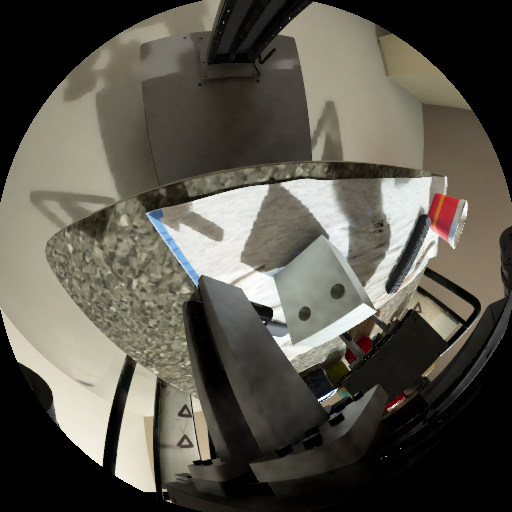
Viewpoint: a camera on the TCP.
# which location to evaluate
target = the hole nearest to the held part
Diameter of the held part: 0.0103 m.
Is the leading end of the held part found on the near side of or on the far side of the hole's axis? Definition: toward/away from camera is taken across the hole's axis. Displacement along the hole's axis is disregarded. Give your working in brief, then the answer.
Leading end at [268, 314], hole at [304, 313]
Gap along the axis ≈ 31.3 mm
Pushed straight in, it lands at [297, 321]
Its miss has a component of 4.7 px to the far side
Scale that way ≈ 1.03 px/mm
Offset = 4.7 / 1.03 = 4.6 mm
Answer: far side
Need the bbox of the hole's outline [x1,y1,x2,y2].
[298, 306, 310, 321]
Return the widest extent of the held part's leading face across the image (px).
16 px
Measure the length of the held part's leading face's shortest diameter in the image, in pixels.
11 px
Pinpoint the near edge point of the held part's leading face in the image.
[273, 316]
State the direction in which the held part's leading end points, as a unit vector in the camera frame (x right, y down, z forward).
[0.75, 0.40, 0.53]
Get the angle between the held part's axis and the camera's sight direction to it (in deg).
48°
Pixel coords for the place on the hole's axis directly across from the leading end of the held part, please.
[276, 305]
